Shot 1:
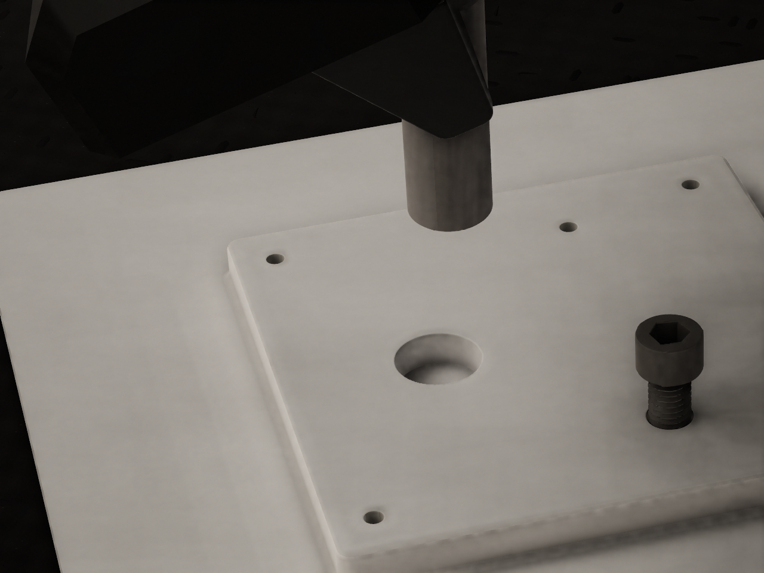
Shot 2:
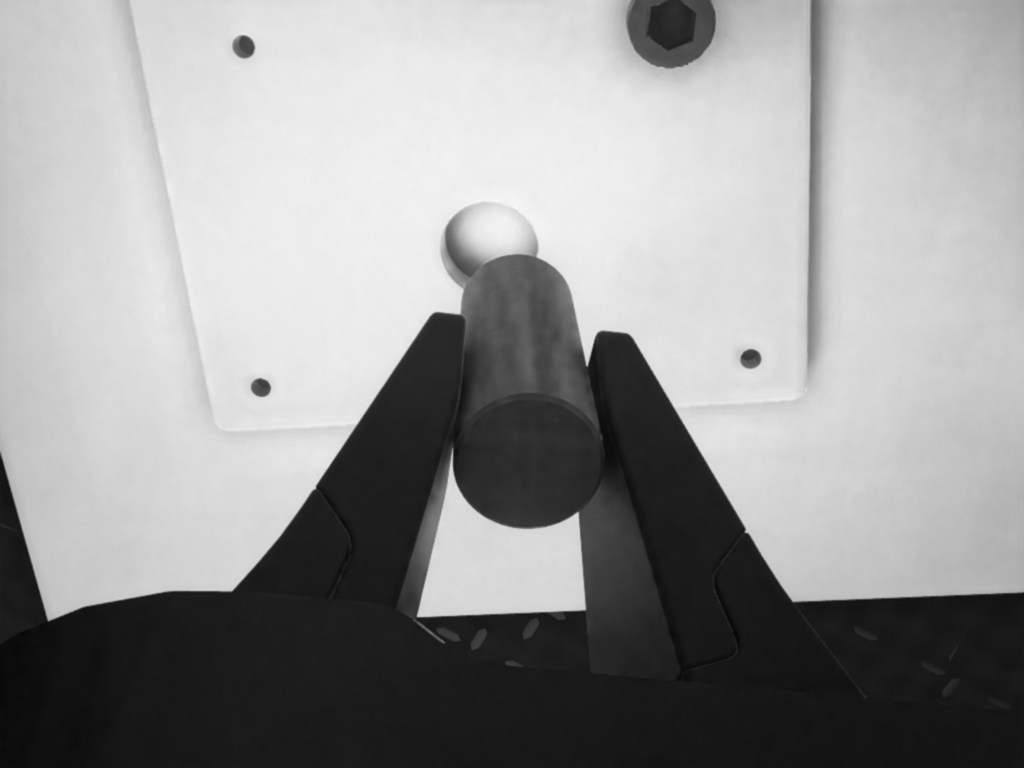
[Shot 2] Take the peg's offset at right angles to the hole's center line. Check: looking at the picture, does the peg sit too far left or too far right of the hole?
Too far right
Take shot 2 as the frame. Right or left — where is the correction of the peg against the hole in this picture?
Left
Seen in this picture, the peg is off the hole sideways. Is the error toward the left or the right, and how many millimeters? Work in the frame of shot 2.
Toward the right, 6.1 mm
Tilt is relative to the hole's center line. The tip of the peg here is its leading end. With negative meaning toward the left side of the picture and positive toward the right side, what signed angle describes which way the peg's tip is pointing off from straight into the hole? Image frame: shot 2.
-4.5°
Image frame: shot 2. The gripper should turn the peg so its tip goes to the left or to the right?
So the tip goes to the right.
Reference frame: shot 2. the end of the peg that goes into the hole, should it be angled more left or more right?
right
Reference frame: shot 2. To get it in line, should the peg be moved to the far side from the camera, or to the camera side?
To the far side from the camera, 4.4 mm.
